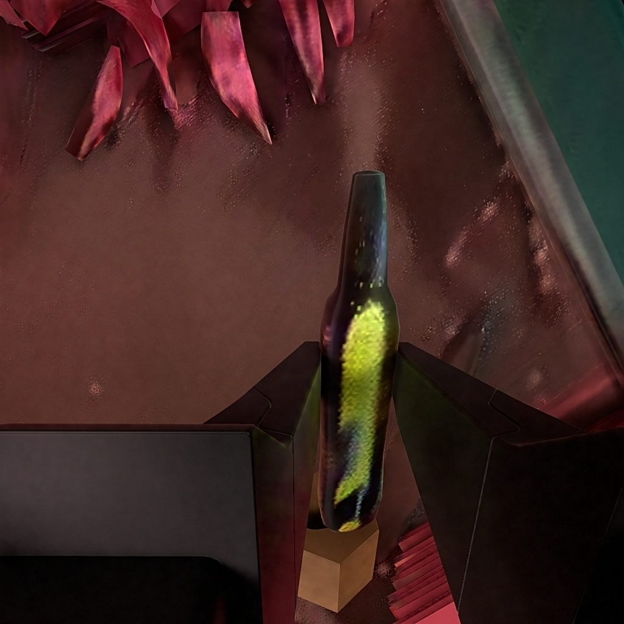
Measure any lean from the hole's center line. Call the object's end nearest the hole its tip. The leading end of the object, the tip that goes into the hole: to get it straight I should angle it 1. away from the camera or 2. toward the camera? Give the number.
1
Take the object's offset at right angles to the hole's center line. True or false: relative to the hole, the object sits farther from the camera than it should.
False
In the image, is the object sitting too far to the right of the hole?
Yes
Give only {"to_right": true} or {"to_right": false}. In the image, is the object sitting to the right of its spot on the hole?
{"to_right": true}
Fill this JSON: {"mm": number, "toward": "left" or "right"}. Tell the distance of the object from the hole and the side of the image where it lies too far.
{"mm": 6.6, "toward": "right"}
